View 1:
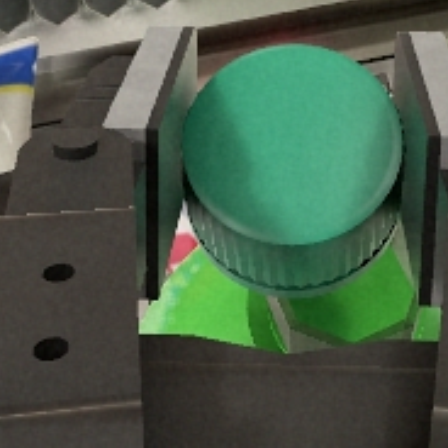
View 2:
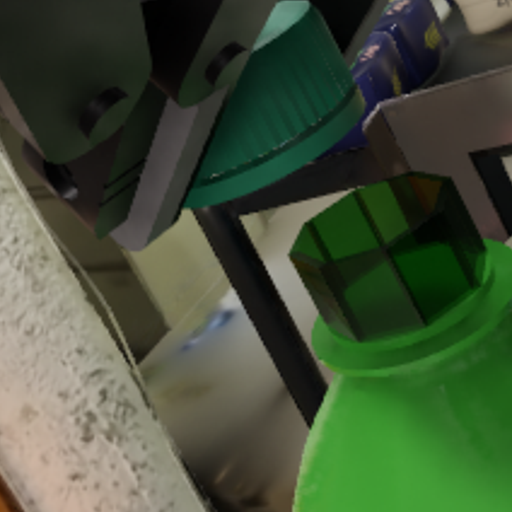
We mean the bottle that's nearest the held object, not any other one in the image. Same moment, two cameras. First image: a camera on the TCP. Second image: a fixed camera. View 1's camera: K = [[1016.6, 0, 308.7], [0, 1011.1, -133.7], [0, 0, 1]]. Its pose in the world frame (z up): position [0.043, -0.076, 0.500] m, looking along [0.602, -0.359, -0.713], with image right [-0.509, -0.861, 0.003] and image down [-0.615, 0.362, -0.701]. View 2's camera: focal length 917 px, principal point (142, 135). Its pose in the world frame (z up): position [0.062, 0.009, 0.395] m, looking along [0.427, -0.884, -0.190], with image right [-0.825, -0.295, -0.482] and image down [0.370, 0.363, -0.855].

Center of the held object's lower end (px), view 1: (294, 189)
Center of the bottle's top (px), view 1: (349, 264)
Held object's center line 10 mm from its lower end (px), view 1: (293, 157)
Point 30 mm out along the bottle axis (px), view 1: (356, 171)
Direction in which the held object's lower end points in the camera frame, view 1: [0.01, 0.68, 0.73]
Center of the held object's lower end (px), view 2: (262, 148)
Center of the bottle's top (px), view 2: (368, 216)
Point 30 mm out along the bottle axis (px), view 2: (275, 38)
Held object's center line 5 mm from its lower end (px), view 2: (246, 118)
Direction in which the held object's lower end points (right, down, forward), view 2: [0.47, 0.85, 0.21]
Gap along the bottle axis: 17 mm
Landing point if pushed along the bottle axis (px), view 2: (316, 250)
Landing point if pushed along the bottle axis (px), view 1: (295, 241)
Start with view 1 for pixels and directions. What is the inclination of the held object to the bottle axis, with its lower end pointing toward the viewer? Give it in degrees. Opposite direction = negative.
-1
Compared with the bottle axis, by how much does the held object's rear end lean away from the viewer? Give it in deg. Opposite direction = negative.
-1
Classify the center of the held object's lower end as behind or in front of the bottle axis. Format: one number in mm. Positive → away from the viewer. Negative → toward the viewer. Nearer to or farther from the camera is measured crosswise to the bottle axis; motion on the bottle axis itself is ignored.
4
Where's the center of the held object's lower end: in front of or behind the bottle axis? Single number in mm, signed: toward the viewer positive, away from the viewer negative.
-4
